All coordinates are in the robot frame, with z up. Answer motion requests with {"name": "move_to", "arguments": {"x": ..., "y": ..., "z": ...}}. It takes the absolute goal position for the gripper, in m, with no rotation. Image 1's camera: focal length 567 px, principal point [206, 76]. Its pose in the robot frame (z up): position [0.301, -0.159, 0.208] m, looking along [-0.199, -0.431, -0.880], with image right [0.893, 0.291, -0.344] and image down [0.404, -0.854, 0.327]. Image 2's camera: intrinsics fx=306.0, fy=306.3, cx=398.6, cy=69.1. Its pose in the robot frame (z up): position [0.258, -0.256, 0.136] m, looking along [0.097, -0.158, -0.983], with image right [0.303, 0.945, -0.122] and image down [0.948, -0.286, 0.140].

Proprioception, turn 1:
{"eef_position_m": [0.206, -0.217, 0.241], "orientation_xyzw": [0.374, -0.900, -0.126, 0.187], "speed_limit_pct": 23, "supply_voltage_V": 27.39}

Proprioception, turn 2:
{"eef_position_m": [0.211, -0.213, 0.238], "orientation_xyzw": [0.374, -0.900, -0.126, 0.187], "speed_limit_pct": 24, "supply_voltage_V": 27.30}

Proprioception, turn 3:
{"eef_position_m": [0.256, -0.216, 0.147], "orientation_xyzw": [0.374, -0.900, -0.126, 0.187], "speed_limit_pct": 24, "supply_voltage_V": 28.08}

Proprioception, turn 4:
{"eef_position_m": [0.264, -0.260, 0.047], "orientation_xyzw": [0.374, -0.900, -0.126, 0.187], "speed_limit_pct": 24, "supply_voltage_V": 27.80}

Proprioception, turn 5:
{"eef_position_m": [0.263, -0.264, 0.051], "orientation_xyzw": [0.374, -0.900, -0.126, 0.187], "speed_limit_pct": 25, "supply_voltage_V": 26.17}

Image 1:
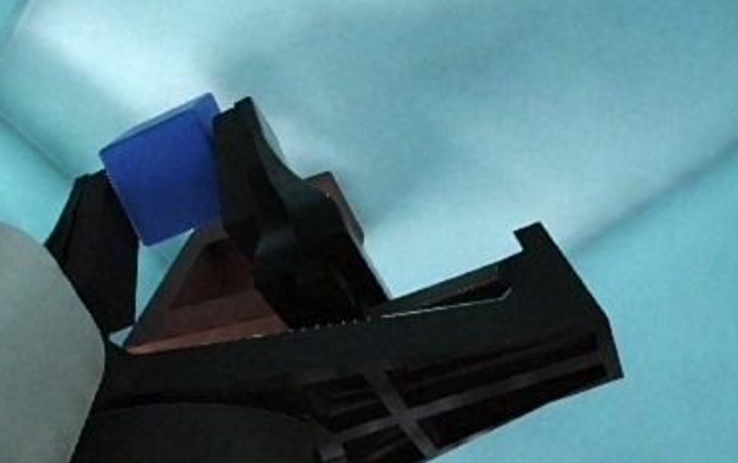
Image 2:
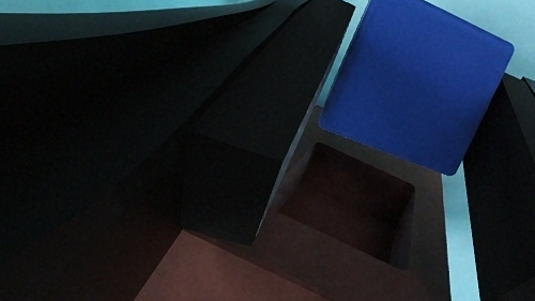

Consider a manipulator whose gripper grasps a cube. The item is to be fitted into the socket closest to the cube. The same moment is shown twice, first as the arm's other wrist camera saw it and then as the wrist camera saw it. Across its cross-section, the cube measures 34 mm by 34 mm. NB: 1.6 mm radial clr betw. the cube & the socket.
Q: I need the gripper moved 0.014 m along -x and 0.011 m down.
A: {"name": "move_to", "arguments": {"x": 0.249, "y": -0.264, "z": 0.040}}

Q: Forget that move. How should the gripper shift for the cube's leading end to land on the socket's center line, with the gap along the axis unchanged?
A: {"name": "move_to", "arguments": {"x": 0.263, "y": -0.264, "z": 0.051}}
